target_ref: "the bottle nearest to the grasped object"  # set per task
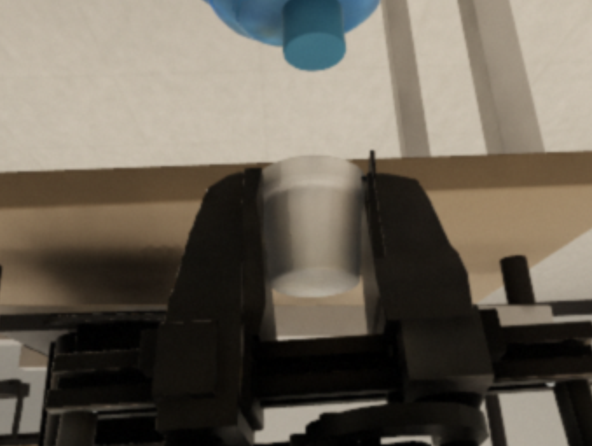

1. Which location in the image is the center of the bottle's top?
(314, 53)

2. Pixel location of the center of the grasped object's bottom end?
(310, 182)

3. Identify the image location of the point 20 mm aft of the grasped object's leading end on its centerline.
(314, 266)

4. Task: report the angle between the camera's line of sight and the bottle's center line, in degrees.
54°

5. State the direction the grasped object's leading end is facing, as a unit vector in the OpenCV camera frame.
[-0.04, -0.90, 0.44]

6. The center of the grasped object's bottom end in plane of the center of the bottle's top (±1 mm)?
no

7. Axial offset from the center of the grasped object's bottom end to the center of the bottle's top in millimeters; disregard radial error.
33 mm

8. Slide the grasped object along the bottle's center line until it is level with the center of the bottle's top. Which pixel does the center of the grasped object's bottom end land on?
(302, 58)

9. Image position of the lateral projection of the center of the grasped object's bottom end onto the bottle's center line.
(324, 178)

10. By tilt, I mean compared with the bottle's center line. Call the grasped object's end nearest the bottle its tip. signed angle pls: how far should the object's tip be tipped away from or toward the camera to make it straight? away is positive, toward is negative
-5°

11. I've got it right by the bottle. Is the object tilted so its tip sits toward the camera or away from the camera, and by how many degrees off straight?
Tip away from the camera, 5°
